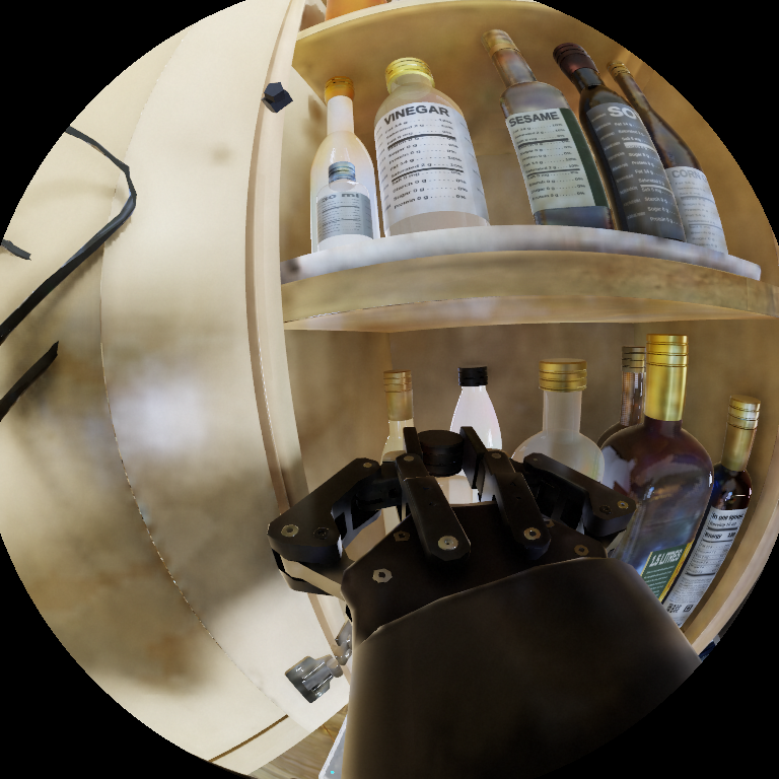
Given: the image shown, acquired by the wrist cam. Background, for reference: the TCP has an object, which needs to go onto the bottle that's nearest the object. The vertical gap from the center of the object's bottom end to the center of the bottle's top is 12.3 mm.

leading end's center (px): (437, 466)
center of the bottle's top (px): (452, 483)
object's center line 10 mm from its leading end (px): (438, 451)
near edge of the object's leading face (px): (437, 477)
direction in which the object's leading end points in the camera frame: [0.00, 0.98, 0.18]
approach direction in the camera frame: [0.09, 0.98, 0.16]
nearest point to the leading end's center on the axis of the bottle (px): (452, 465)
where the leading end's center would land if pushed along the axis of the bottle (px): (438, 484)
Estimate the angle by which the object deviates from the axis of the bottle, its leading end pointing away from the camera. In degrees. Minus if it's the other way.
0
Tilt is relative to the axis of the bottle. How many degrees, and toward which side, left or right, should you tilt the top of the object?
5 degrees, left
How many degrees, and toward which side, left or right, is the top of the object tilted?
5 degrees, right
